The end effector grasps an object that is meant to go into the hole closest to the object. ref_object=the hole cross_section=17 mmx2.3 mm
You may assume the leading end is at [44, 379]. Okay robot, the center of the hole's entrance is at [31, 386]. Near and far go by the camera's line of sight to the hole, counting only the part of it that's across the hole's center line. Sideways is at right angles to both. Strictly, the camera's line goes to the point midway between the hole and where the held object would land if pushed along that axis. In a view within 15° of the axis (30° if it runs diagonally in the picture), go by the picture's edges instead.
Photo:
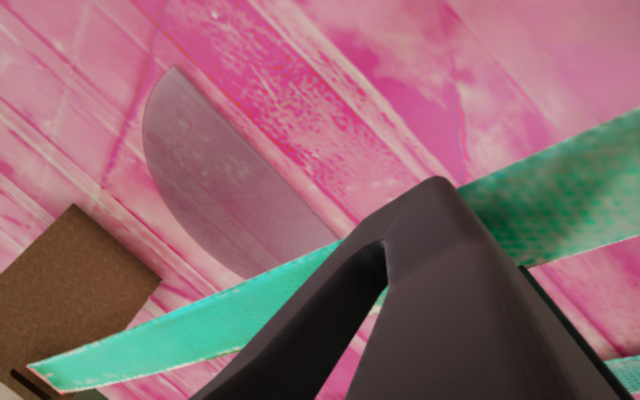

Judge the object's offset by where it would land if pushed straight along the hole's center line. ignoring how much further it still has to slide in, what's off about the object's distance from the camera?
it's too far
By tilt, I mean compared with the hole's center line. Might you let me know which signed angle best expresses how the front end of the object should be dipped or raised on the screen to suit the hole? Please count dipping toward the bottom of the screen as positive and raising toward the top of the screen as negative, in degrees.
+4°
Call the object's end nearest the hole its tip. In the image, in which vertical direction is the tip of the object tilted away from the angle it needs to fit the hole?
Up
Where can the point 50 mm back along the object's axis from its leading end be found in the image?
[103, 357]
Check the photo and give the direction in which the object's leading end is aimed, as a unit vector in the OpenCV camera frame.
[-0.63, 0.32, 0.71]
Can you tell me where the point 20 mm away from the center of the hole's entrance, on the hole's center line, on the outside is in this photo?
[50, 374]
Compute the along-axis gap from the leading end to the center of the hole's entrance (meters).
0.003 m
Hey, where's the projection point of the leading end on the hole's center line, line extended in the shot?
[33, 385]
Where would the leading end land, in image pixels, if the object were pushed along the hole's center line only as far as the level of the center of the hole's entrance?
[42, 381]
